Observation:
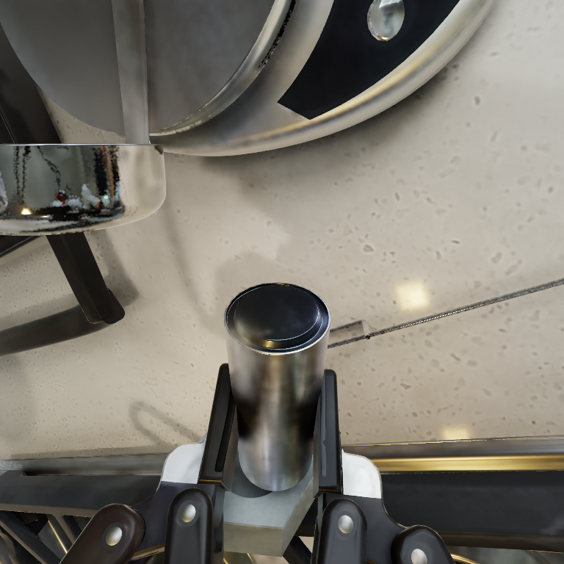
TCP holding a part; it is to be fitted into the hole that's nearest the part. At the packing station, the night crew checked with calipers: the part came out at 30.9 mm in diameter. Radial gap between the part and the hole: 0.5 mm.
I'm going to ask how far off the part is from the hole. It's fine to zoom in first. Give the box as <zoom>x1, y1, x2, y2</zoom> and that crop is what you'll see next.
<zoom>70, 224, 410, 564</zoom>
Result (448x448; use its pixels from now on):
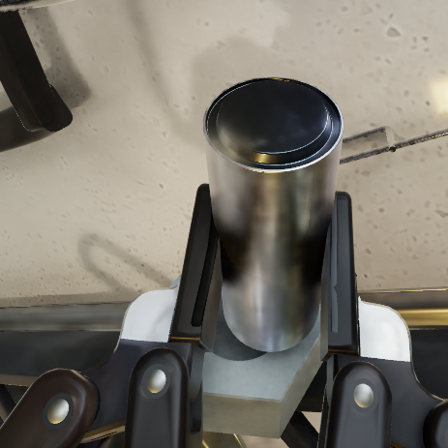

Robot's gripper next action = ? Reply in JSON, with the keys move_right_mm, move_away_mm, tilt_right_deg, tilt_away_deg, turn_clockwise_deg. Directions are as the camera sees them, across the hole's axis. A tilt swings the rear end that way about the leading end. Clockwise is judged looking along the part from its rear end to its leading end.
{"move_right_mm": -9.4, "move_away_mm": 0.8, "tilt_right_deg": 0, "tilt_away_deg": 1, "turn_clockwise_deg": 0}
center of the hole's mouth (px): (242, 308)
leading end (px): (271, 300)
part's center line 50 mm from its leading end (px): (272, 201)
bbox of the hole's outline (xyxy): [193, 263, 290, 360]
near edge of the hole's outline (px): (242, 360)
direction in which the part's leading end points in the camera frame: [-0.02, 0.80, 0.60]
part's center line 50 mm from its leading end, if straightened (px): (272, 199)
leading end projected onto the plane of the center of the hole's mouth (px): (271, 309)
